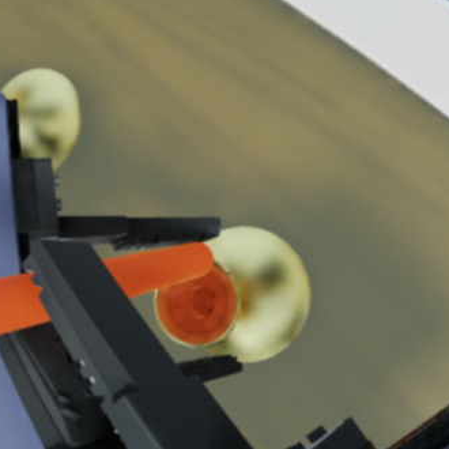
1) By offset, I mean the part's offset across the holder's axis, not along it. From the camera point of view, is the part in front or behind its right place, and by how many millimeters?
In front, 11.1 mm
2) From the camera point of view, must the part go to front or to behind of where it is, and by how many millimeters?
To behind, 11.1 mm
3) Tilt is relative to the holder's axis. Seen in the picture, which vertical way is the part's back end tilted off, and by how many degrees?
Down, 6.4°
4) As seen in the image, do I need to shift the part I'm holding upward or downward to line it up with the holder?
downward
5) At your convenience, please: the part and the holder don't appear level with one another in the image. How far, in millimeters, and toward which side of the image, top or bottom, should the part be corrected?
Toward the bottom, 15.4 mm
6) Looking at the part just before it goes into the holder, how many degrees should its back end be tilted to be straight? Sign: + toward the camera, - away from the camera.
+6.6°
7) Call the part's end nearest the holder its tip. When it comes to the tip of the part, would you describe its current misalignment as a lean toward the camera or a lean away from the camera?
Toward
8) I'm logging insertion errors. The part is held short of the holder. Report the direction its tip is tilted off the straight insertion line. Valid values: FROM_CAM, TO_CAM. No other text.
TO_CAM
